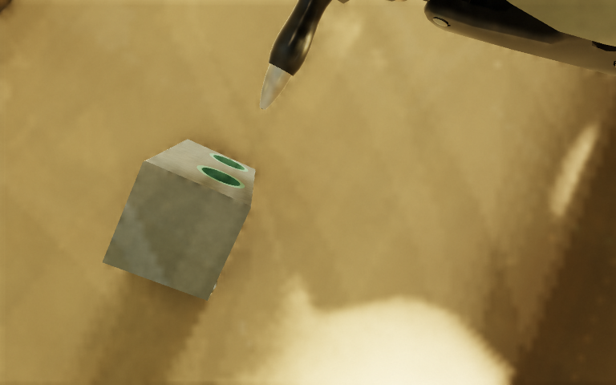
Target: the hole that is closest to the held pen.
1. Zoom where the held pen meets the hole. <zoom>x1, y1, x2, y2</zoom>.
<zoom>140, 0, 400, 260</zoom>
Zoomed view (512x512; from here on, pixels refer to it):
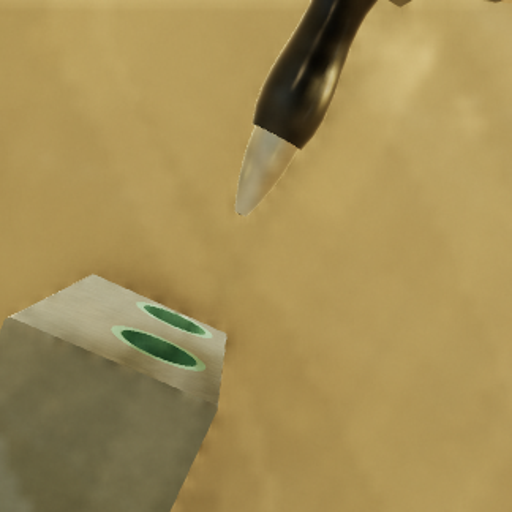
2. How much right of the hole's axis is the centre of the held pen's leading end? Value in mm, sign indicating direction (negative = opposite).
3.9
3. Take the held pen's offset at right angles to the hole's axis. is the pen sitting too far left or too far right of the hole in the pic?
too far right
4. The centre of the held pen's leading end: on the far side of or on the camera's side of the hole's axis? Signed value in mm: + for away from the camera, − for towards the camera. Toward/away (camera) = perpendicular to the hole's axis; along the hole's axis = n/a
-5.2
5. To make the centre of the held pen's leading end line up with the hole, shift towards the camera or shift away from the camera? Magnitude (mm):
Away, 5.2 mm
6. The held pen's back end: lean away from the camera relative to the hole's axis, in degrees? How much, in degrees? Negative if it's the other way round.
-2.7
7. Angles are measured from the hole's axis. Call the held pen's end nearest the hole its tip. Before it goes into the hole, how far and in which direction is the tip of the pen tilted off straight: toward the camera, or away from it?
2.7° away from the camera
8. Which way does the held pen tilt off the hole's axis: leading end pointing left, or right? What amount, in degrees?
Left, 1.1°
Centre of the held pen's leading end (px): (239, 214)
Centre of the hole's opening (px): (159, 347)
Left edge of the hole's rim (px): (121, 331)
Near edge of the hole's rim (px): (155, 356)
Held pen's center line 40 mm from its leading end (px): (330, 24)
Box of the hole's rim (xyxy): [120, 330, 196, 366]
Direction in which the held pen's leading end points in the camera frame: [-0.46, 0.87, 0.20]
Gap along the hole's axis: 33.1 mm
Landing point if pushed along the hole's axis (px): (174, 360)
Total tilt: 2.9°
